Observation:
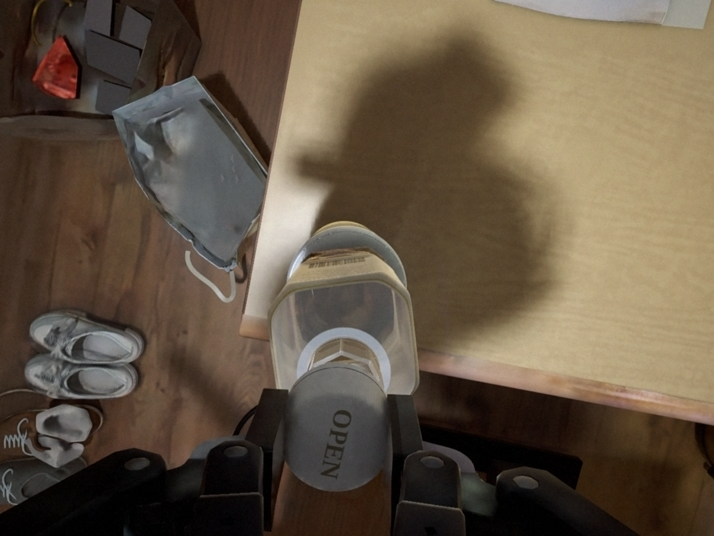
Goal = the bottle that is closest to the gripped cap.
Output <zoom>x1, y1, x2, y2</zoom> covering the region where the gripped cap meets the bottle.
<zoom>210, 270, 420, 480</zoom>
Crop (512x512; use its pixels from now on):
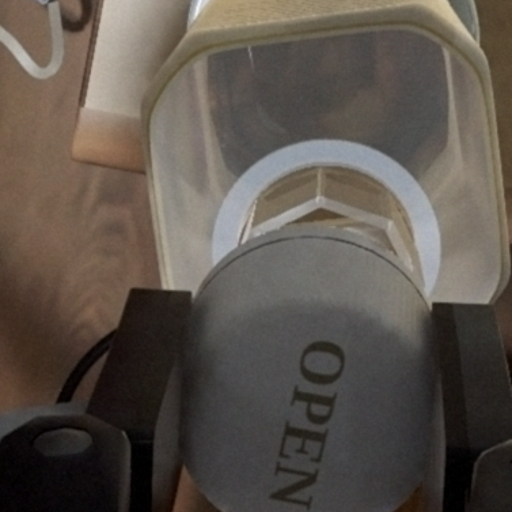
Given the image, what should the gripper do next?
Tilt the gripped cap's tail end 6 degrees towards the camera, pivoting on its leading end. Move the gripped cap 1.6 mm right and 3.2 mm towards the camera. Then push it straight on.
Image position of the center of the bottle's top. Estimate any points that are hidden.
x=324, y=294
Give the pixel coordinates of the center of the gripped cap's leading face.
x=310, y=342
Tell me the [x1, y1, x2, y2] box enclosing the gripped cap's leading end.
[184, 223, 435, 456]
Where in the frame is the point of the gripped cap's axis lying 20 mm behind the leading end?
x=306, y=421
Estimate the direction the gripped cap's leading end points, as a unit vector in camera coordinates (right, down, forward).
[-0.01, -0.20, 0.98]
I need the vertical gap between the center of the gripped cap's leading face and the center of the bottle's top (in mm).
9.0 mm
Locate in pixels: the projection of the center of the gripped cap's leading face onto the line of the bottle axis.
x=324, y=317
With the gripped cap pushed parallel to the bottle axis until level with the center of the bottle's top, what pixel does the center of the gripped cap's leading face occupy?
x=311, y=317
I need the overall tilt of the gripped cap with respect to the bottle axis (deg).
6 degrees
